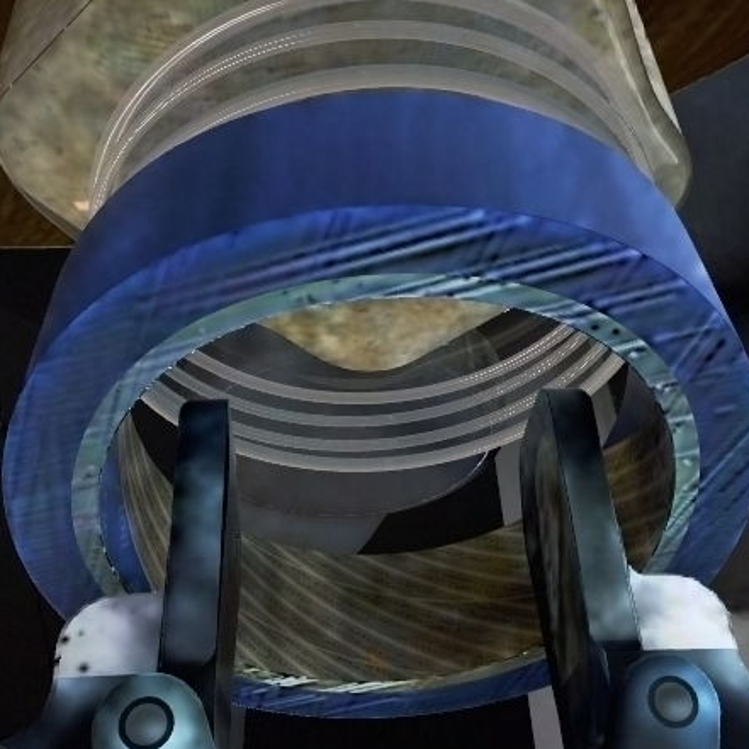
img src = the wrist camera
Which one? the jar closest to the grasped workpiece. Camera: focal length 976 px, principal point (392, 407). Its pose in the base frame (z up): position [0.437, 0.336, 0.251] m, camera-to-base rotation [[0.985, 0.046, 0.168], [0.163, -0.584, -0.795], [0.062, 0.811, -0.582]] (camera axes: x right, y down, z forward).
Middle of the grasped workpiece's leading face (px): (381, 396)
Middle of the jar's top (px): (378, 320)
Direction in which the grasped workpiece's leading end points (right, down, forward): [-0.06, -0.68, 0.73]
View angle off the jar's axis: 49.3°
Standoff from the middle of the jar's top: 11.6 mm
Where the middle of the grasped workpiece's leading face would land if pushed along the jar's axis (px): (377, 337)
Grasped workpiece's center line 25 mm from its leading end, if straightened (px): (392, 546)

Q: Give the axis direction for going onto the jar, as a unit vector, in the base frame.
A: [0.00, 0.00, -1.00]

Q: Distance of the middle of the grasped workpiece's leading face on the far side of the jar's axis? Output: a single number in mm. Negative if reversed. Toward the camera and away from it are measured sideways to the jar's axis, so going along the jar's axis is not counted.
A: 3.9

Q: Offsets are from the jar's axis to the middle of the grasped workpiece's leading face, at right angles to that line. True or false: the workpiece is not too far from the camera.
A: False

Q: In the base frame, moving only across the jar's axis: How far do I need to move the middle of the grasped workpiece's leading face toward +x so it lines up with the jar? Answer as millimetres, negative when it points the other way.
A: -0.5

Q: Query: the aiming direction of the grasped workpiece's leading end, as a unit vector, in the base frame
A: [0.03, -0.19, -0.98]

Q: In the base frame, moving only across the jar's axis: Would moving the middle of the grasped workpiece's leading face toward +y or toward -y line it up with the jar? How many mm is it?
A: +y, 3.9 mm

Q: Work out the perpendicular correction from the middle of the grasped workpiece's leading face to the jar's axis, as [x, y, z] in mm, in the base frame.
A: [-0.5, 3.9, 0.0]

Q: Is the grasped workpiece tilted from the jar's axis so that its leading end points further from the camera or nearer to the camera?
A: Further
